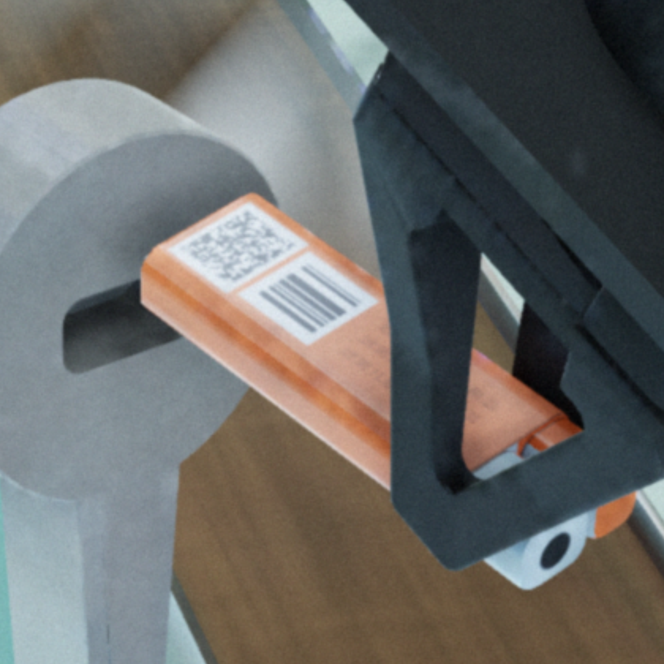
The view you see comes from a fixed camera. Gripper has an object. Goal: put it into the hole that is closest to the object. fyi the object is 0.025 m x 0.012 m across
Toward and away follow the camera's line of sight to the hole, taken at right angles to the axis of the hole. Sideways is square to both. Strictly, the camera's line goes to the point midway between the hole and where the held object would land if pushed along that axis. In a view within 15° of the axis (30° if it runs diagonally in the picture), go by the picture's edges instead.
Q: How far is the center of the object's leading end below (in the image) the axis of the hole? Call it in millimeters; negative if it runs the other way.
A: -15.0

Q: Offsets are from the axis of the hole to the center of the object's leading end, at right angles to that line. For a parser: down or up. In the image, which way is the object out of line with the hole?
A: up

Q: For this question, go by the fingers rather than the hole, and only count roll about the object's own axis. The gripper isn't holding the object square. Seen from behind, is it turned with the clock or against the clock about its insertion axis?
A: It's turned against the clock.

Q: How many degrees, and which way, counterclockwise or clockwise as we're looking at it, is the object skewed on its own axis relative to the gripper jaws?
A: 9.6 degrees counterclockwise

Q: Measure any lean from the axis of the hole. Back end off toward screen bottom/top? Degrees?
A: Toward screen bottom, 3.0°

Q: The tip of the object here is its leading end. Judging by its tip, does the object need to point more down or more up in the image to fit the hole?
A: down

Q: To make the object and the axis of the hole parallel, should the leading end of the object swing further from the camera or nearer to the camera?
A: further

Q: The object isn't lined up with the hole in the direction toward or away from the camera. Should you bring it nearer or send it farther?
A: Farther

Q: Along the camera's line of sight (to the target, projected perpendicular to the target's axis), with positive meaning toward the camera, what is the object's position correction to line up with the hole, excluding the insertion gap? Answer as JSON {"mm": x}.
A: {"mm": -9.6}

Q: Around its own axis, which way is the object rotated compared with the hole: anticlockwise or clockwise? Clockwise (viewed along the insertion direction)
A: anticlockwise

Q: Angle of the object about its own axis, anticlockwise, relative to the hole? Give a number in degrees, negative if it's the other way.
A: 8.2

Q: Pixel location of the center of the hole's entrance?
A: (130, 319)

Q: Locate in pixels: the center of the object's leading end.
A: (199, 248)

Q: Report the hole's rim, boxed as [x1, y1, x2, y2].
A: [62, 259, 198, 380]

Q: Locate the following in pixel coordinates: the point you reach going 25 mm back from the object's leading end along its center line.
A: (310, 329)

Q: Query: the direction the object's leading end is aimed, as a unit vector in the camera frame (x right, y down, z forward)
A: [-0.68, -0.46, 0.58]

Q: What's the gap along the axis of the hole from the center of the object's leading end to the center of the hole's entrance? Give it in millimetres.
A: 13.7 mm

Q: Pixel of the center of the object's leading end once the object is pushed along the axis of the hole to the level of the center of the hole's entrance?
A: (146, 215)

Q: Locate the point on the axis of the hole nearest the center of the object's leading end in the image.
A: (182, 353)
